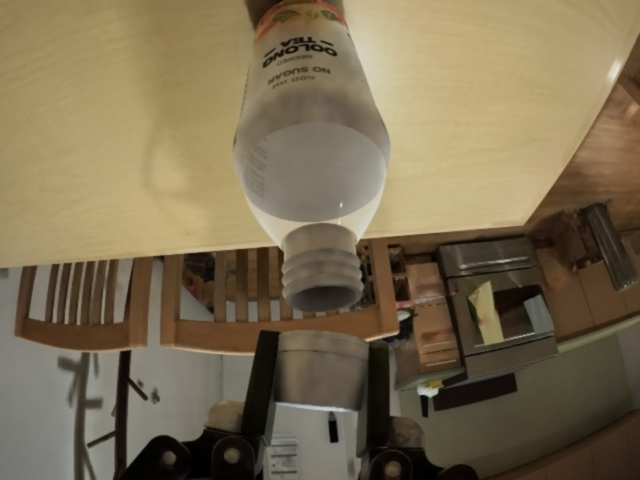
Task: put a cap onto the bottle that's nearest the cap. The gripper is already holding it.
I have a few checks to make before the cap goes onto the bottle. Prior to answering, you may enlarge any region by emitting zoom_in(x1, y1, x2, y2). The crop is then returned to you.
zoom_in(230, 220, 450, 440)
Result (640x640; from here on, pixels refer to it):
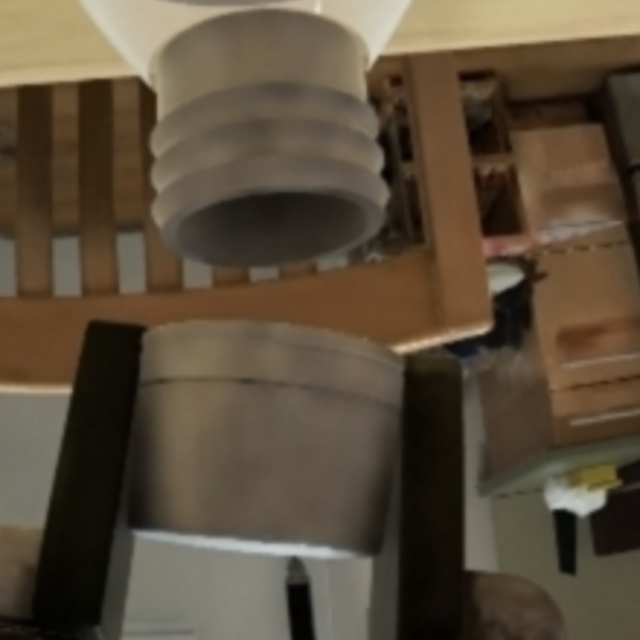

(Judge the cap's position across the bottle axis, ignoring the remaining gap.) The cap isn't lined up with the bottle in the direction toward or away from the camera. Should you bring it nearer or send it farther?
Nearer

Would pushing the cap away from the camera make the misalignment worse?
Yes

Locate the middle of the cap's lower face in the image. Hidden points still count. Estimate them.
x=272, y=358

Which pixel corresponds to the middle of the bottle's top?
x=272, y=231

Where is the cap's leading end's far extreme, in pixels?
x=275, y=386

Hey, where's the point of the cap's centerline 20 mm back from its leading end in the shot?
x=256, y=520

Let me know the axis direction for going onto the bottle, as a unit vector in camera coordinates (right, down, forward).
[-0.07, -0.85, 0.52]

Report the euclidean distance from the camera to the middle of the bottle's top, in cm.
10.6 cm

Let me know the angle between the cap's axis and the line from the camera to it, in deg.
76°

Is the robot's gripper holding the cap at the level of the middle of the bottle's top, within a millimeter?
no

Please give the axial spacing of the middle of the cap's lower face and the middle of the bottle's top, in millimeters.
11.1 mm

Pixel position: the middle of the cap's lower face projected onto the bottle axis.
x=280, y=327

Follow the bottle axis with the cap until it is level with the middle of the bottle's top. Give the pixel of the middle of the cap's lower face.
x=266, y=272

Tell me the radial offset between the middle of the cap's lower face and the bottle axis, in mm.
14.3 mm

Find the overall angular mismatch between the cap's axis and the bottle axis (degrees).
10°
